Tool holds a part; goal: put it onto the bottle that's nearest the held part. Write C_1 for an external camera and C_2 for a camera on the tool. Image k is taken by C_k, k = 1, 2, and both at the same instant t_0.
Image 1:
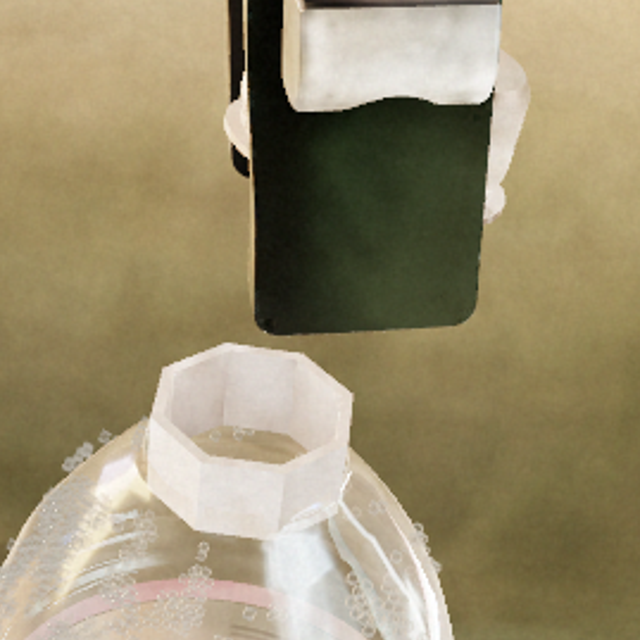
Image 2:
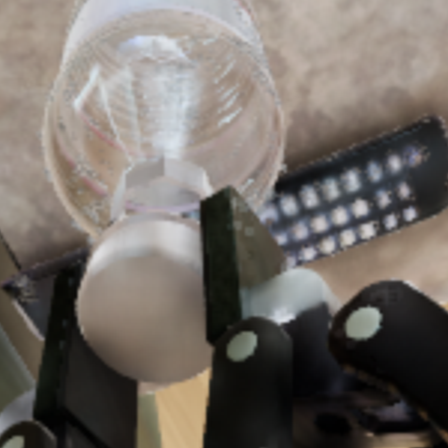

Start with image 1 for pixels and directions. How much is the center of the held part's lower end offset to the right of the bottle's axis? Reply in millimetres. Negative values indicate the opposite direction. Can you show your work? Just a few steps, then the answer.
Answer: Leading end at (364, 164), bottle at (254, 405)
Gap along the axis ≈ 36.0 mm
Pushed straight on, it lands at (325, 430)
Its miss has a component of 73.0 px to the right
Scale that way ≈ 8.47 px/mm
Offset = 73.0 / 8.47 = 8.6 mm
=> 8.6

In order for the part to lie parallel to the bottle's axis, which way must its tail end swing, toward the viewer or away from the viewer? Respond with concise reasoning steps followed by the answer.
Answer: If it were straight, the part would be seen about 60° from end-on
It's seen about 71° from end-on
Its tail end leans 71 - 60 = 11° away from the viewer, so its leading end points toward the viewer
=> toward

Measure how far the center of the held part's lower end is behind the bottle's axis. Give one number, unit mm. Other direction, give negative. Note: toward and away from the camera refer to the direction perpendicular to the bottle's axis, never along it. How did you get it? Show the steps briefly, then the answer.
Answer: Image 1: leading end at (364, 164), bottle at (254, 405)
Image 2: leading end at (164, 281), bottle at (165, 223)
Let g be the gap along the axis, d the offset away from image 1's camera, and s the offset to the right in image 1
s ≈ 8.6 mm
In image 1 it looks 26.2 mm out along the axis: 0.78 g + 0.62 d - 0.02 s = 26.2
In image 2 it looks -0.6 mm across the axis (right is positive): -0.93 d - 0.37 s = -0.6
Solving: g = 36.0 mm, d = -2.8 mm
=> -2.8

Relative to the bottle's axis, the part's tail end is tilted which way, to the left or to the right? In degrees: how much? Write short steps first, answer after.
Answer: Leading end at (364, 164)
10 mm back along its center line: (392, 73)
If it were straight, that would be at (377, 76)
The difference has a component of 15.2 px to the right
At about 9.99 px/mm, that's 15.2 / 9.99 = 1.5 mm
Its tail end leans asin(1.5 / 10) = 9° that way, so its leading end points to the left
=> right, 9 degrees
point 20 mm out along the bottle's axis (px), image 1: (269, 266)
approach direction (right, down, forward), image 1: [-0.16, 0.76, 0.63]
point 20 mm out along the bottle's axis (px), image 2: (166, 273)
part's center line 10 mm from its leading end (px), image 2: (152, 309)
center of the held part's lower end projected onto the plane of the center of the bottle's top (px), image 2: (161, 188)
